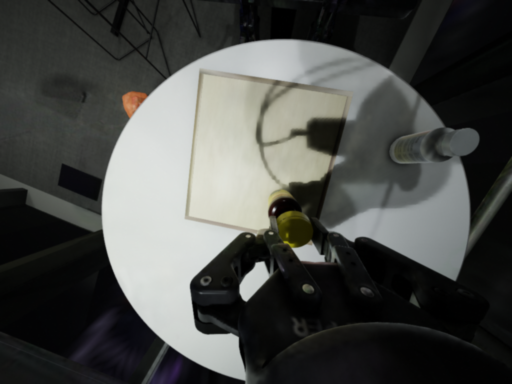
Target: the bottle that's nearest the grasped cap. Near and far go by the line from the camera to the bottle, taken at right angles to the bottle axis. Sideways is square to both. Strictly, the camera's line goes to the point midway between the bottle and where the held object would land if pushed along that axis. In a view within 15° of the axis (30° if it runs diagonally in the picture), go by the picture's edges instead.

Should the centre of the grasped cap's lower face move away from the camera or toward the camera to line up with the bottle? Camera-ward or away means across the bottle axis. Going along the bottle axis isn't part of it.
away

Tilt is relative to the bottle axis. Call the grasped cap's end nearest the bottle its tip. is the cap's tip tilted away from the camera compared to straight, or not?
no

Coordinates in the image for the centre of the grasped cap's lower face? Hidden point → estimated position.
[292, 225]

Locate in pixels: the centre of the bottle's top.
[286, 218]

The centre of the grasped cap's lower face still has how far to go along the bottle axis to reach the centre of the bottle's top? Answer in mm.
Can't tell exactly from this far: about 23 to 45 mm. A closer look would settle it.

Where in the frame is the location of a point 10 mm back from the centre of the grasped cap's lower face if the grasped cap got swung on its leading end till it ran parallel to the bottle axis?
[293, 229]

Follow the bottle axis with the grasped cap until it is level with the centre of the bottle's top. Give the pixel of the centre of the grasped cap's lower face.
[288, 216]
